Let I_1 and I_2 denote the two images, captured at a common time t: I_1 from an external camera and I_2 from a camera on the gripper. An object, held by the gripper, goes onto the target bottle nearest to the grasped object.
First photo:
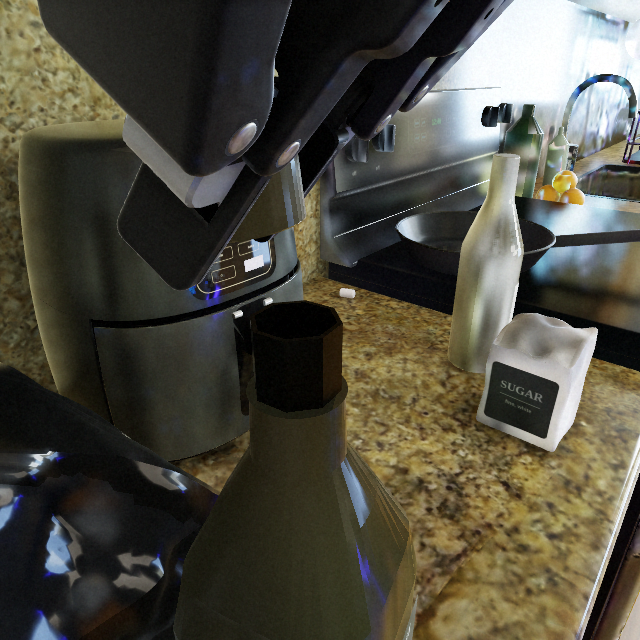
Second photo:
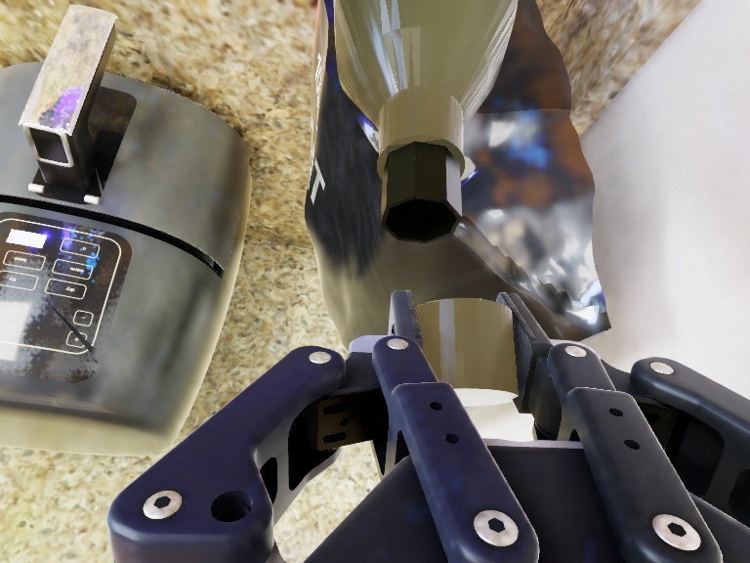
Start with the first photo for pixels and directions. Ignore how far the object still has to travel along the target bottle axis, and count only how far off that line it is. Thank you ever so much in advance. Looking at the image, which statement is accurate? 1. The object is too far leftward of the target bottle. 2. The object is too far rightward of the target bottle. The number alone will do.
1

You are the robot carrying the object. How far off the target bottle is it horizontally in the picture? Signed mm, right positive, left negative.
-12.9 mm

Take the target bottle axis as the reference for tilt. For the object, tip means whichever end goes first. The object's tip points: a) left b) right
b

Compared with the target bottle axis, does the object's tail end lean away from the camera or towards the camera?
Away

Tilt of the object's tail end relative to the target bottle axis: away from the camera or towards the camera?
Away

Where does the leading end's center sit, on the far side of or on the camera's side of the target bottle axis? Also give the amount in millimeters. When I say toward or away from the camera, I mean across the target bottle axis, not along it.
7.0 mm to the camera's side

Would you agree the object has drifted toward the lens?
Yes
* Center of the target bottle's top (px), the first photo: (295, 319)
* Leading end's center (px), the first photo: (240, 225)
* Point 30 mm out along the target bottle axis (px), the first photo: (292, 212)
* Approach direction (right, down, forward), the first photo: [0.00, 0.90, 0.44]
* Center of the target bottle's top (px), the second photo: (420, 221)
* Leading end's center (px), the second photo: (458, 314)
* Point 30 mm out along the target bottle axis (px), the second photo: (420, 304)
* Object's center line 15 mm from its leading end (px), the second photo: (460, 362)
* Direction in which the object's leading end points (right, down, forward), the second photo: [0.02, -0.93, 0.37]
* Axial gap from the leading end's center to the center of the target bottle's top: 29.2 mm
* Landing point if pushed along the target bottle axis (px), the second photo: (455, 236)
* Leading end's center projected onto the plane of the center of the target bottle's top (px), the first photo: (248, 333)

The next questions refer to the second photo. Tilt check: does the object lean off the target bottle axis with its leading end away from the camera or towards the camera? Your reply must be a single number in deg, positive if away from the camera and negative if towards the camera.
-7
